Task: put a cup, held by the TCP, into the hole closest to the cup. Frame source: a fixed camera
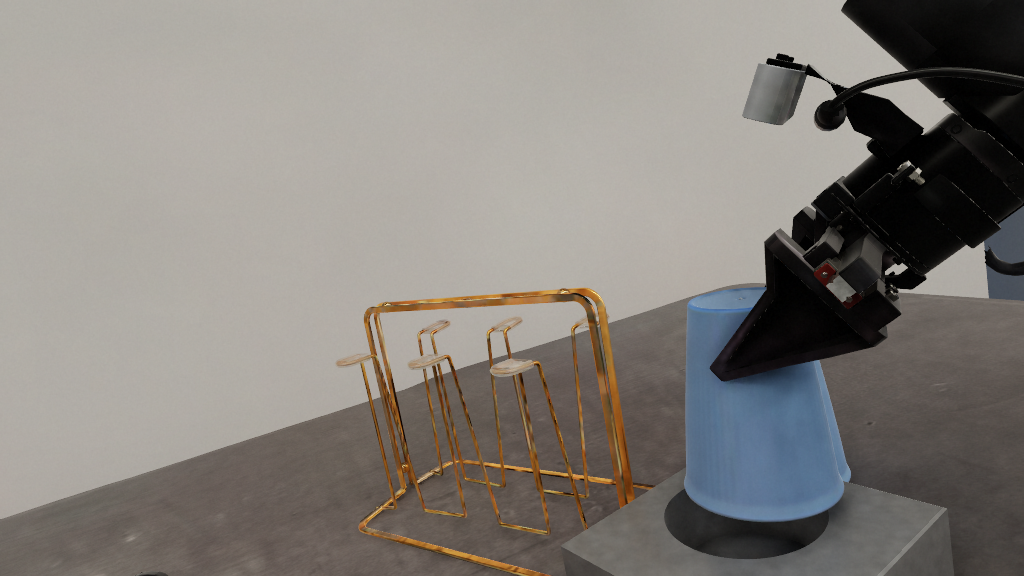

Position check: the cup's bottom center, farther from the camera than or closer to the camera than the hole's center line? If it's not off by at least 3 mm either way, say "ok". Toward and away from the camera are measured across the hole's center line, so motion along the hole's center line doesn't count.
Farther
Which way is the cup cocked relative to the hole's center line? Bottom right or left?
Left
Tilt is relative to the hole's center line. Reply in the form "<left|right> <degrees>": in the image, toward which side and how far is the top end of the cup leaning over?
right 2
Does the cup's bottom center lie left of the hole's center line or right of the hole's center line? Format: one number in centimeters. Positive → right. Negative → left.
1.2
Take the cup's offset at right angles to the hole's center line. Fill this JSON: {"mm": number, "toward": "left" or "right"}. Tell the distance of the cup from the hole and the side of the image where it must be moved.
{"mm": 12, "toward": "left"}
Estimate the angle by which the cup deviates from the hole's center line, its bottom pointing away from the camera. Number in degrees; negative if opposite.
-1
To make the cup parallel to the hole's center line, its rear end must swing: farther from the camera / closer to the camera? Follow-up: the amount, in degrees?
1° closer
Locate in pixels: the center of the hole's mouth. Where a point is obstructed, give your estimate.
(742, 512)
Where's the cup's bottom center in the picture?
(760, 483)
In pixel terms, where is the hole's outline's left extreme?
(664, 514)
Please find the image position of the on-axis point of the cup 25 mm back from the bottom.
(756, 441)
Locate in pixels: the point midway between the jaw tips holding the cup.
(725, 354)
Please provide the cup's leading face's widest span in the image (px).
160
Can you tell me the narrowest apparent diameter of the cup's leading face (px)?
71
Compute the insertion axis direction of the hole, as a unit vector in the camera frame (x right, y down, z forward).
[0.20, 0.97, 0.15]
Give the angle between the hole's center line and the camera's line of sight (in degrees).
60
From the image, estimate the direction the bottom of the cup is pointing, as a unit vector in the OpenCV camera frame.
[0.16, 0.98, 0.15]
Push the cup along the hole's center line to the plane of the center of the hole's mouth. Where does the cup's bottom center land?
(763, 499)
